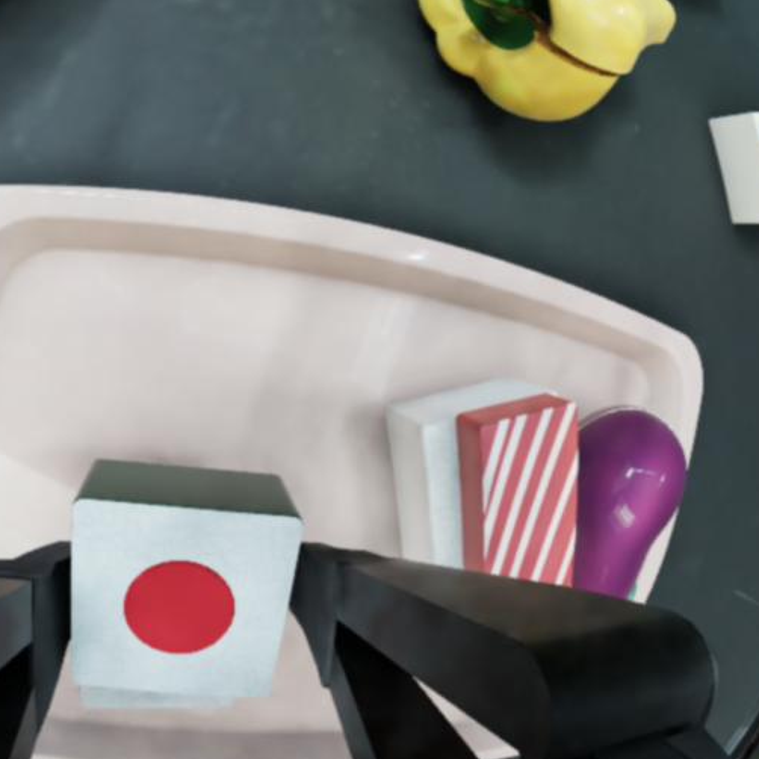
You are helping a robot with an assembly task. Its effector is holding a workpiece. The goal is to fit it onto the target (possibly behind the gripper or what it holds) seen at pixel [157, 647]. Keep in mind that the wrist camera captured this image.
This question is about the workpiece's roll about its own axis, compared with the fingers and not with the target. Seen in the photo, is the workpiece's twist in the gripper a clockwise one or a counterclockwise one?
It's a clockwise twist.

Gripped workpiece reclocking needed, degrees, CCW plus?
+6°

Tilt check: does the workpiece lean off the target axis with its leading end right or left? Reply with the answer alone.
right

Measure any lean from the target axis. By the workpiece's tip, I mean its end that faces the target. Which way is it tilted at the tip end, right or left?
right

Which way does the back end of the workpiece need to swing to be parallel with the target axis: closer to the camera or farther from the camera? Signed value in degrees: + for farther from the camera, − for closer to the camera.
-1

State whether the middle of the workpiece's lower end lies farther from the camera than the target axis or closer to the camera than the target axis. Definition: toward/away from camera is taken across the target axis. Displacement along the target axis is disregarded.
closer

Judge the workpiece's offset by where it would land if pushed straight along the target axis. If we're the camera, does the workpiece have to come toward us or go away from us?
away from us

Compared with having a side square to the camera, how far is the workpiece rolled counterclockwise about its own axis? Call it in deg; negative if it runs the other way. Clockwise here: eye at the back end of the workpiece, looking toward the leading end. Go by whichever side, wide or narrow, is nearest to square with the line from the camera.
-5

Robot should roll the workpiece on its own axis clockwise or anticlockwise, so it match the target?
anticlockwise

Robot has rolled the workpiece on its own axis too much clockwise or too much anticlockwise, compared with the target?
clockwise
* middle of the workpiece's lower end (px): (179, 553)
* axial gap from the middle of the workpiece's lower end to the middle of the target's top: 2.8 mm
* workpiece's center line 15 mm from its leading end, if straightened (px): (183, 589)
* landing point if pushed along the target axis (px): (178, 547)
